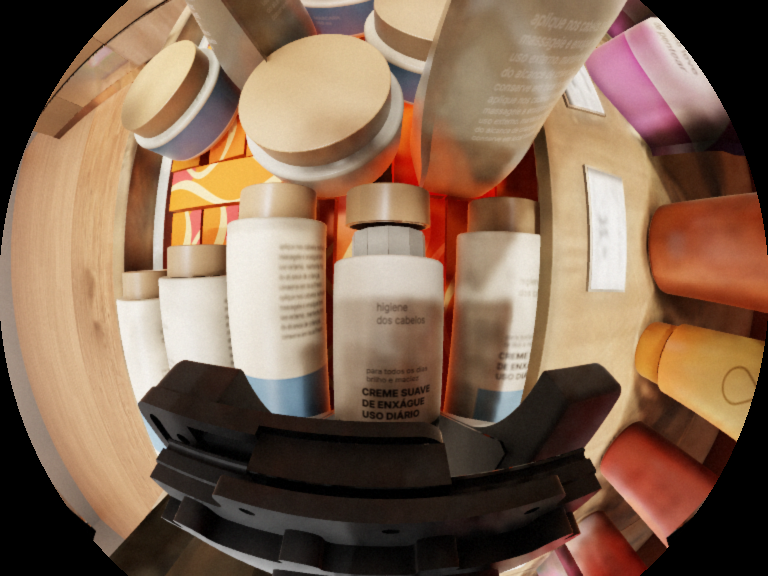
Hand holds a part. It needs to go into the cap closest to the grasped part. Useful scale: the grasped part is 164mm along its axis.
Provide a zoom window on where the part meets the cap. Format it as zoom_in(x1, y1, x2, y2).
zoom_in(240, 150, 560, 470)
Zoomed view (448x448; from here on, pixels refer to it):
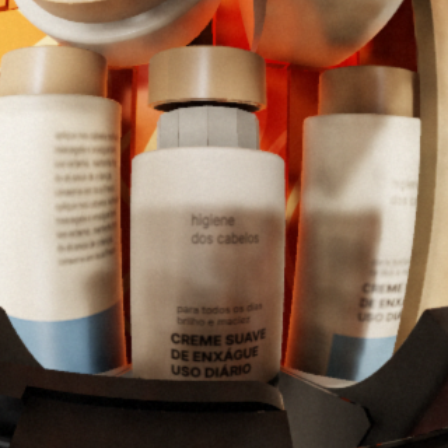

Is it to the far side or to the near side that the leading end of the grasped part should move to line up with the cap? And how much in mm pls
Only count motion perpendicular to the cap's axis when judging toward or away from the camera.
Unclear from this view: probably between 12.0 mm to the near side and 7.0 mm to the far side. A closer look or another angle would help.

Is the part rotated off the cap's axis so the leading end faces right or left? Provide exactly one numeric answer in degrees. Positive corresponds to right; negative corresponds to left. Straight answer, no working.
0

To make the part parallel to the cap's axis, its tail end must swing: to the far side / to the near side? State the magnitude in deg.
Far side, 10 degrees

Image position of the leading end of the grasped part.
(208, 120)

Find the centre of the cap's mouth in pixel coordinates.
(206, 108)

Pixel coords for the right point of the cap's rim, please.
(260, 109)

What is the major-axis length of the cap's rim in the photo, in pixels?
106 px

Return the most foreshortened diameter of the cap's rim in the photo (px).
13 px

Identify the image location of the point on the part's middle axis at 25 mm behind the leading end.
(207, 184)

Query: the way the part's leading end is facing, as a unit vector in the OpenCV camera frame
[0.01, -1.00, 0.07]

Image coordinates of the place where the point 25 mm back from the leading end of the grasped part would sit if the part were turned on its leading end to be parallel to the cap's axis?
(207, 184)

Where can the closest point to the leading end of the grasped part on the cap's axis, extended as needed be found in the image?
(206, 120)

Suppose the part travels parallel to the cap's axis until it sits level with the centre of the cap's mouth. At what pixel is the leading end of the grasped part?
(208, 109)

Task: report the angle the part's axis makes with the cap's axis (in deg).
10 degrees
